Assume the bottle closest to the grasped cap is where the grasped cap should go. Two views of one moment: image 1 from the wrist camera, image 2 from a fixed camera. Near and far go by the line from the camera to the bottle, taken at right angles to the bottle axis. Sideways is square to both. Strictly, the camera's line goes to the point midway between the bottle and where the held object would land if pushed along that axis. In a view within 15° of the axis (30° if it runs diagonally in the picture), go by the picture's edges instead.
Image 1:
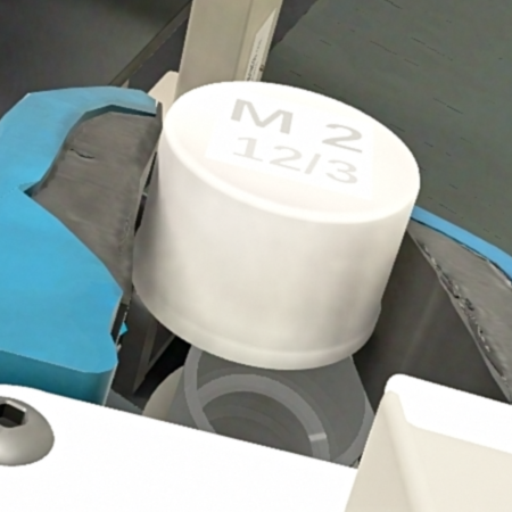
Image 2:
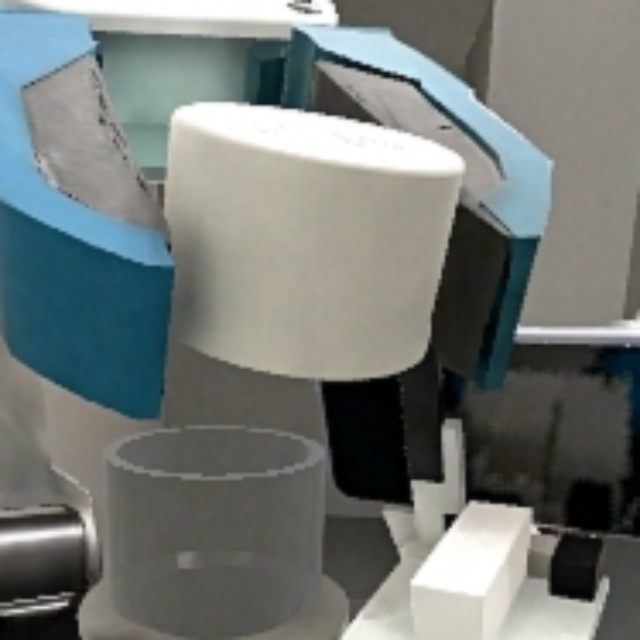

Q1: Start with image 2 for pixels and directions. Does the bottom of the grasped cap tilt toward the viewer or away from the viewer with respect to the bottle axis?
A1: Away

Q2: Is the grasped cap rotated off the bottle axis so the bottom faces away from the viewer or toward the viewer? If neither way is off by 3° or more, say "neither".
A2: Away

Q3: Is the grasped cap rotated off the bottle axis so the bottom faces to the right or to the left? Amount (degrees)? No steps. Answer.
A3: Left, 6.3°

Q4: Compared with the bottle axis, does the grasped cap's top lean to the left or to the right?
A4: Right

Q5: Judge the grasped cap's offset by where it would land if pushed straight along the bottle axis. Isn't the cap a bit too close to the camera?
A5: Yes
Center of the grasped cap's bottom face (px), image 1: [254, 280]
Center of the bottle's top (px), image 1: [281, 387]
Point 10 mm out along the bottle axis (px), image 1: [295, 358]
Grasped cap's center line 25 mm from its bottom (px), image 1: [291, 151]
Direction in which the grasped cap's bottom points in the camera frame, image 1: [-0.20, 0.85, 0.49]
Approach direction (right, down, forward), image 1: [-0.18, 0.66, 0.72]
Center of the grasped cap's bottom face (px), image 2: [292, 319]
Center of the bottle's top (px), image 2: [216, 449]
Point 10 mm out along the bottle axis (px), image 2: [215, 387]
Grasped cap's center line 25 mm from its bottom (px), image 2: [318, 147]
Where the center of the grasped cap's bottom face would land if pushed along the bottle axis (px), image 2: [289, 453]
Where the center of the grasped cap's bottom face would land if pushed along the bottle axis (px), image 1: [228, 346]

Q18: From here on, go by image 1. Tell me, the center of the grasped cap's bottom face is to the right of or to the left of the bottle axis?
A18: Left

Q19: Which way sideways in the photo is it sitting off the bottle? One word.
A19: left
